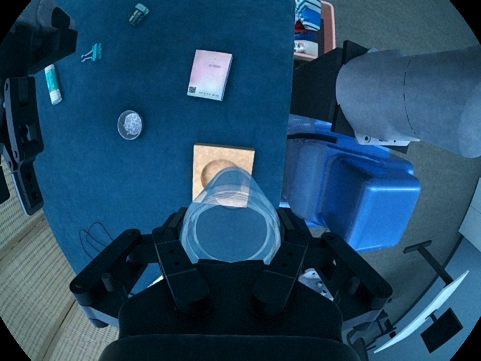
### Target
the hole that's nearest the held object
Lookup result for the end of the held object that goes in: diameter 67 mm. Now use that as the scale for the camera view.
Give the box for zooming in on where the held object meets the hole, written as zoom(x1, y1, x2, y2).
zoom(130, 90, 370, 330)
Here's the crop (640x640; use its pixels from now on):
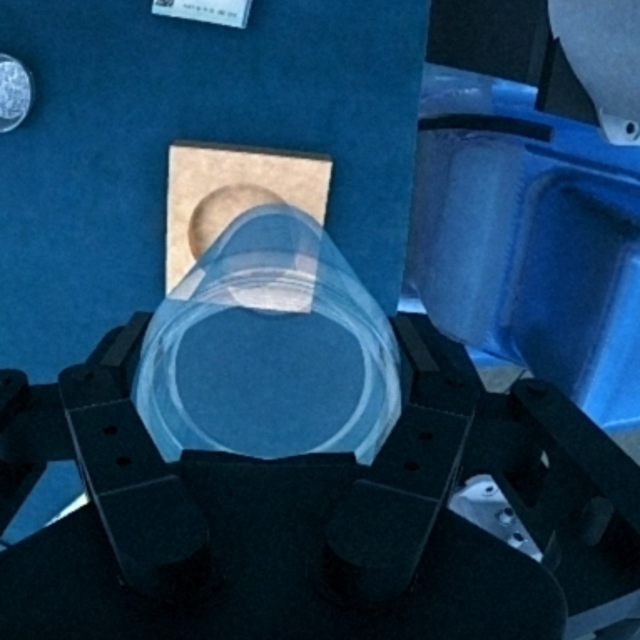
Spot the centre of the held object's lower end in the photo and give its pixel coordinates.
[274, 260]
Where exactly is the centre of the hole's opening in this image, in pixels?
[243, 238]
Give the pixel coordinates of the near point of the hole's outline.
[250, 183]
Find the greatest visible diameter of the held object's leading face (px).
114 px
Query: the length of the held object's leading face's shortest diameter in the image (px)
111 px
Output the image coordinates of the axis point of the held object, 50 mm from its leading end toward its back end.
[273, 279]
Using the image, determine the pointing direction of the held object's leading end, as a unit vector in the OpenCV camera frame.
[-0.03, -0.15, 0.99]
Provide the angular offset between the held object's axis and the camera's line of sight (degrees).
11 degrees
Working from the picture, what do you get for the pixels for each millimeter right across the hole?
1.6
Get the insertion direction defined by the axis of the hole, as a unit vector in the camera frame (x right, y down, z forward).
[-0.01, -0.38, 0.92]
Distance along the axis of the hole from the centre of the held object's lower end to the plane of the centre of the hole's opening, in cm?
Unclear at this size: roughly 0.1 to 3.3 cm. A closer look would help.
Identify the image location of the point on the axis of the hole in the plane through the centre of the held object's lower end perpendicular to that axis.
[240, 250]
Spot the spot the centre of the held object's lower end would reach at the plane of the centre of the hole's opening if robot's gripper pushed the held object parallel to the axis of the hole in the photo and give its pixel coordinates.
[275, 247]
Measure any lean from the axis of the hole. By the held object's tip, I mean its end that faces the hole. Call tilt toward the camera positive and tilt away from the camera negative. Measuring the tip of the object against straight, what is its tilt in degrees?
-14°
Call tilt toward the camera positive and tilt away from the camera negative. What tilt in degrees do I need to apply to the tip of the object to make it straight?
+14°
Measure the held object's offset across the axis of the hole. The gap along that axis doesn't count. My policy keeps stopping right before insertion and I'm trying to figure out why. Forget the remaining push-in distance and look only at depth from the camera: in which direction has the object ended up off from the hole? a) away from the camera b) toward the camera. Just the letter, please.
a
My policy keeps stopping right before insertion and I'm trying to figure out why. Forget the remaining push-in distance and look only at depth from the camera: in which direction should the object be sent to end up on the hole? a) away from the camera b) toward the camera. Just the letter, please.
b
